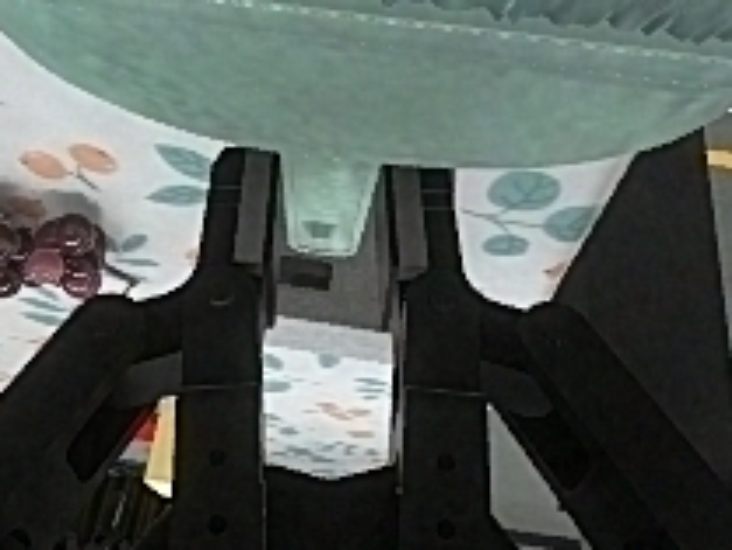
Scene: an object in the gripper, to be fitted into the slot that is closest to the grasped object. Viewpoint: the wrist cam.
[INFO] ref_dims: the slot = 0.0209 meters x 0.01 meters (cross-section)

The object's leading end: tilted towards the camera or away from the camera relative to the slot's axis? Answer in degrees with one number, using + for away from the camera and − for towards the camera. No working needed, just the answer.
11

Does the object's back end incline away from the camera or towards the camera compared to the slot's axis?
towards

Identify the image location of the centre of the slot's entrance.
(298, 271)

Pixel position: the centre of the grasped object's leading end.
(323, 241)

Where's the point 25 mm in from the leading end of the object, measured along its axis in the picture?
(328, 215)

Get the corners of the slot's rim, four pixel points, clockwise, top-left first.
(268, 252), (333, 262), (329, 291), (262, 281)

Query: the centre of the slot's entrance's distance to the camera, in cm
24.7 cm

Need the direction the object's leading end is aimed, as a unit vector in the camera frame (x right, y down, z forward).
[-0.05, 0.29, 0.95]

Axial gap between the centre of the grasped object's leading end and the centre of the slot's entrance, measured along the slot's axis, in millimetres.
Hard to tell at this size: roughly 12 to 38 mm. A closer look would settle it.

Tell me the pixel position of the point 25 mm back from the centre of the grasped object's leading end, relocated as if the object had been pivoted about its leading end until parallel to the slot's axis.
(330, 198)

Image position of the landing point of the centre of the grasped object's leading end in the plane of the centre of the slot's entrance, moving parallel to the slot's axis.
(317, 281)
